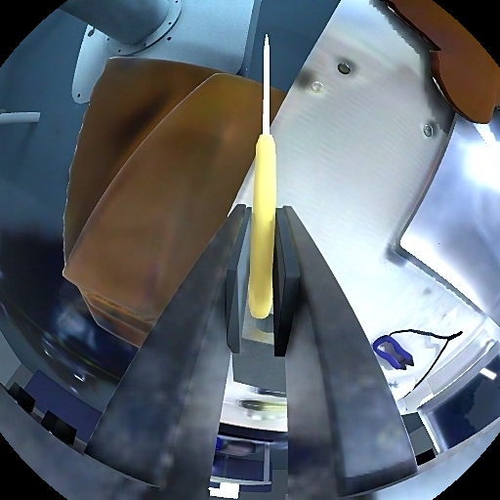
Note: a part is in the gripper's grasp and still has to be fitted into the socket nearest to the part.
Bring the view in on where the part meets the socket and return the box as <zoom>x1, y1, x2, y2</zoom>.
<zoom>180, 220, 320, 360</zoom>
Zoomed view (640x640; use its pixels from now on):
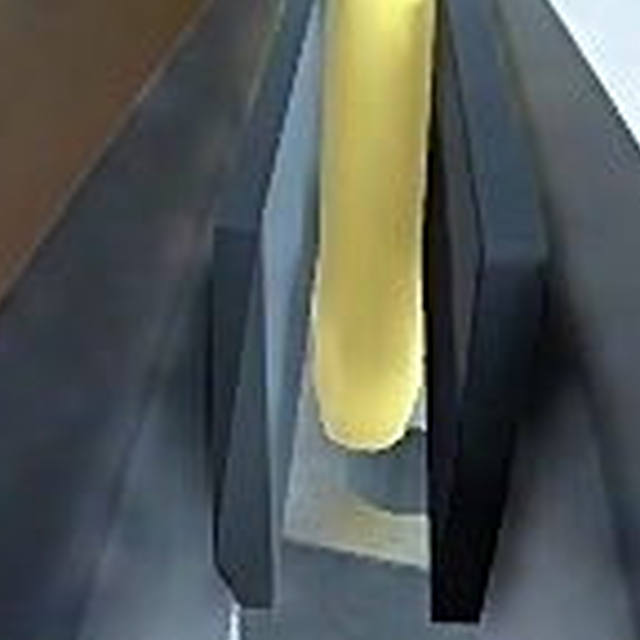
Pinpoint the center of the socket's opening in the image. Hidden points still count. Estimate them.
[407, 469]
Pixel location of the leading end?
[364, 437]
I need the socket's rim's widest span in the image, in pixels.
128
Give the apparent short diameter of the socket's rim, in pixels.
87
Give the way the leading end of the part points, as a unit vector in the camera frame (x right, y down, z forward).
[-0.01, 0.92, 0.40]
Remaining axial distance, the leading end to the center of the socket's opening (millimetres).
3.2 mm
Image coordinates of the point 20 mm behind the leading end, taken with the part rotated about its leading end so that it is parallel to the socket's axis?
[373, 292]
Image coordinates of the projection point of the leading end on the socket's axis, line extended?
[409, 448]
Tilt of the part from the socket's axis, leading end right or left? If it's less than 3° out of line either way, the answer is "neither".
neither
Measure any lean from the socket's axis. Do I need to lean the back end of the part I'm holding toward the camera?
Yes.
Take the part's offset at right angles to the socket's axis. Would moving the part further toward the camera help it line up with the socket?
Yes
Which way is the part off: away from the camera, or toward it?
away
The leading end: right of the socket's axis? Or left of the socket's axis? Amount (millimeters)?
5.1 mm left
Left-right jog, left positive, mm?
-5.1 mm
